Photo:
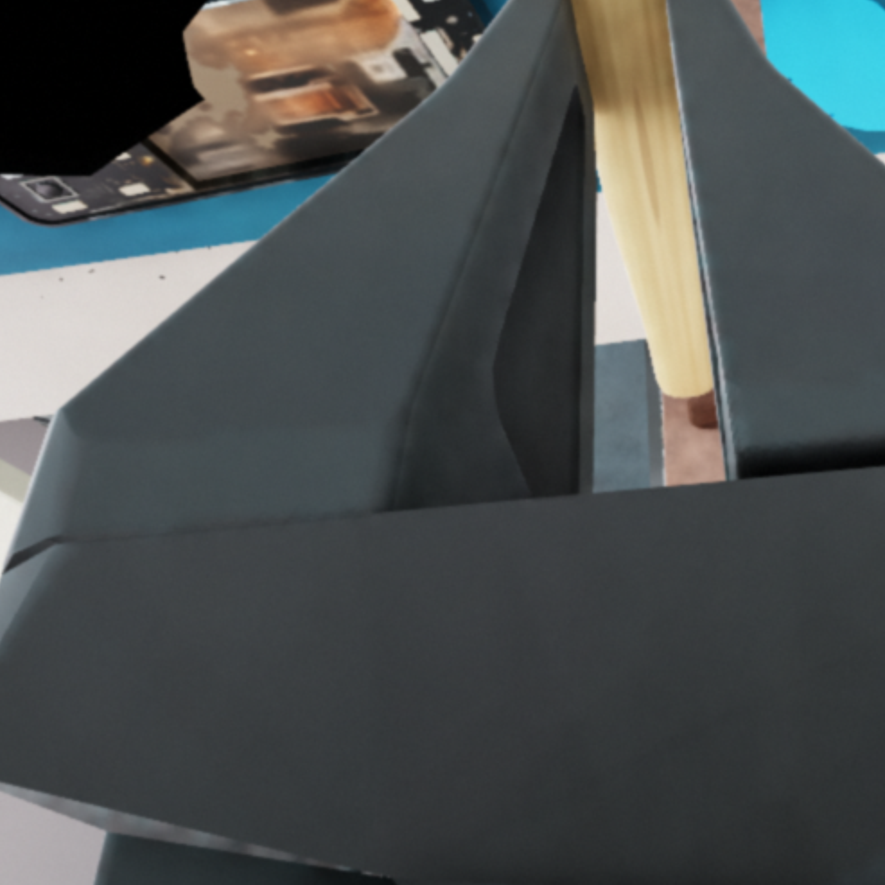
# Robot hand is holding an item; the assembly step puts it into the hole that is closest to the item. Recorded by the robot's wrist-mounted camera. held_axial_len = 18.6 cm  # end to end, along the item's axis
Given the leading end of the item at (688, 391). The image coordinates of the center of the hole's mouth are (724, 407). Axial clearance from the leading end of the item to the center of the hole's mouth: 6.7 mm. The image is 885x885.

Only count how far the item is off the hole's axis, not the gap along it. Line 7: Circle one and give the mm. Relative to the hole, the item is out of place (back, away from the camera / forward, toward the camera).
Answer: Back, away from the camera, 1.1 mm
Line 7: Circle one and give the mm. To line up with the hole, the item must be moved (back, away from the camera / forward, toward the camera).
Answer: Forward, toward the camera, 1.1 mm
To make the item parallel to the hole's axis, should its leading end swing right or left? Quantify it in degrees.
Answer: left, 1°
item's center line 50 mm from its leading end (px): (664, 247)
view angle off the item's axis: 24°
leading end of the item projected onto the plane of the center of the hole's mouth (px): (690, 405)
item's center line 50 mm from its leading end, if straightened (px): (669, 249)
